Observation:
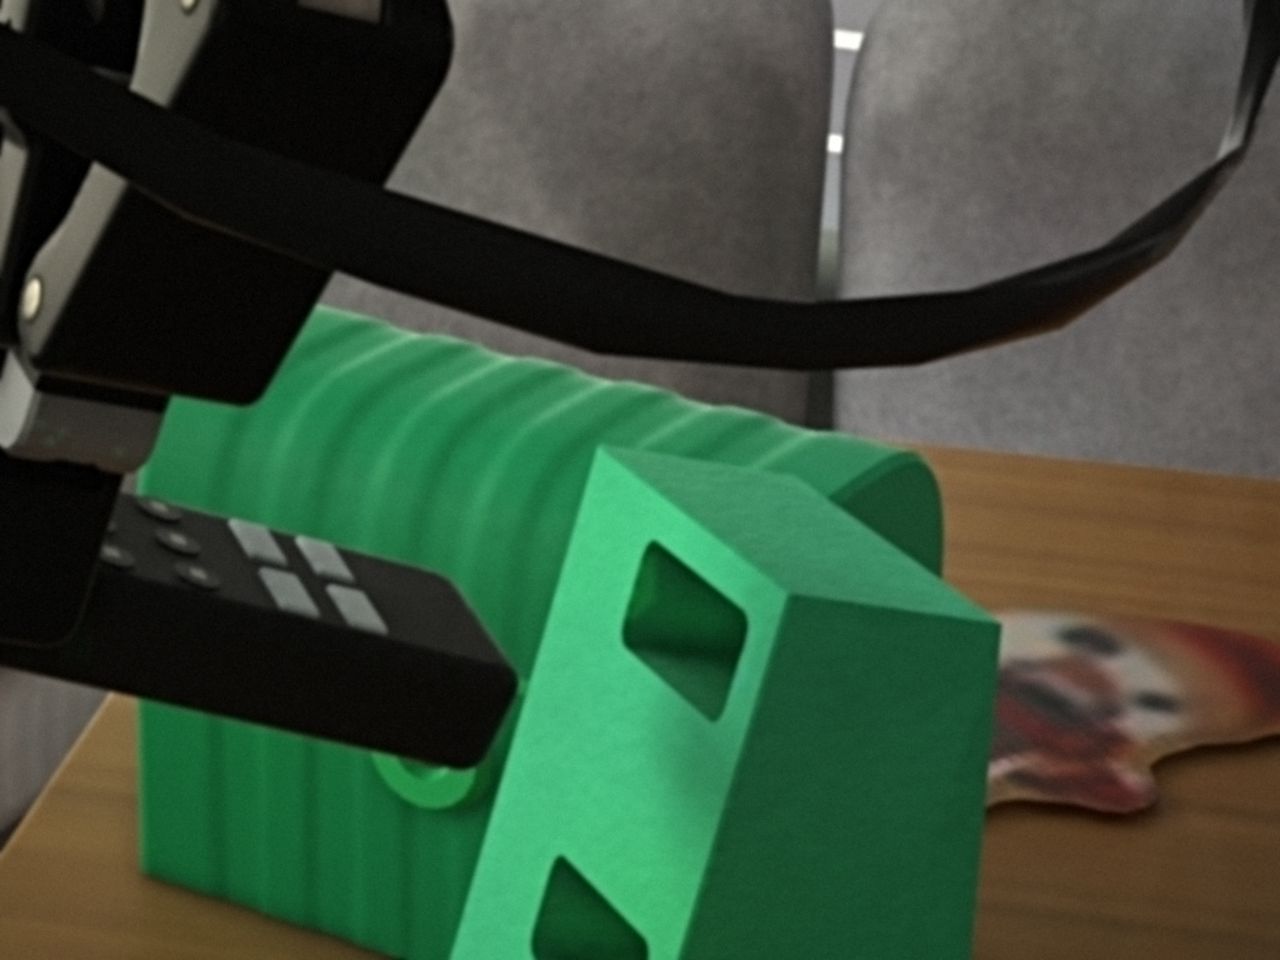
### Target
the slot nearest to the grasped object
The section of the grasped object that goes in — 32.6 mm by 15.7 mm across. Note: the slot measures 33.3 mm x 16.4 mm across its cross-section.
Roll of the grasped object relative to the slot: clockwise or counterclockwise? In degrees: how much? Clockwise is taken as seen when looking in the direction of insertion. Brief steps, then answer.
Across its leading end, its midline runs from (450, 721) to (494, 628)
Matched to the slot, that would run from (453, 725) to (491, 625)
So it's rolled about 7° clockwise
Final answer: 7° clockwise
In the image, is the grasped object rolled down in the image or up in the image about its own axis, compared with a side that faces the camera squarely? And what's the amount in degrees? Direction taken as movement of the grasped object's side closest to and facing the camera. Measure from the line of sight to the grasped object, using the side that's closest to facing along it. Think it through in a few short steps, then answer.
Across its leading end, its midline runs from (450, 721) to (494, 628)
Square to the camera, that would run from (459, 728) to (485, 621)
So it's rolled about 23° down in the image
Final answer: 23° down
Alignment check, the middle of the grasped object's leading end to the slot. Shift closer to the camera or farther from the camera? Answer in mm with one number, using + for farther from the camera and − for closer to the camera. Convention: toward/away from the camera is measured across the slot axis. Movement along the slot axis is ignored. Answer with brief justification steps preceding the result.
Leading end at (472, 675), slot at (682, 629)
Gap along the axis ≈ 31.5 mm
Pushed straight in, it lands at (673, 700)
Its miss has a component of 0.3 px farther from the camera
Scale that way ≈ 3.58 px/mm
Offset = 0.3 / 3.58 = 0.1 mm
Final answer: -0.1
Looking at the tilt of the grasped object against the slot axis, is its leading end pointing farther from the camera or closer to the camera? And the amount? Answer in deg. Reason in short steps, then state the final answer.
If it were straight, the grasped object would be seen about 63° from end-on
It's seen about 62° from end-on
Its rear end leans 63 - 62 = 1° closer to the camera, so its leading end points farther from the camera
Final answer: 1° farther
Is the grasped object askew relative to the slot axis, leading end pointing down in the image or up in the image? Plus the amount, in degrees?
6° down
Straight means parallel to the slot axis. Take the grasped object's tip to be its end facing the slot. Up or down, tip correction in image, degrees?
Up 6°
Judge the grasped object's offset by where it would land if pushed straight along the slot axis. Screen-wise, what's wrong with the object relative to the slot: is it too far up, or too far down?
It's too far down on the screen.
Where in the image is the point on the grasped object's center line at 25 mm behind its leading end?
(309, 635)
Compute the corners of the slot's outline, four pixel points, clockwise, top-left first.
(648, 533), (752, 617), (718, 729), (617, 640)
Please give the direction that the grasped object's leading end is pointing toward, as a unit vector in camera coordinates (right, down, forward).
[0.84, 0.23, 0.50]
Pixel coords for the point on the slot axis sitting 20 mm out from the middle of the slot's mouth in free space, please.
(556, 612)
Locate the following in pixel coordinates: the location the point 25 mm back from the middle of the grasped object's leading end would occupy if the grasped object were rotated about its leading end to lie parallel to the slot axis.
(303, 654)
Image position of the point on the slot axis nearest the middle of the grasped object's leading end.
(482, 601)
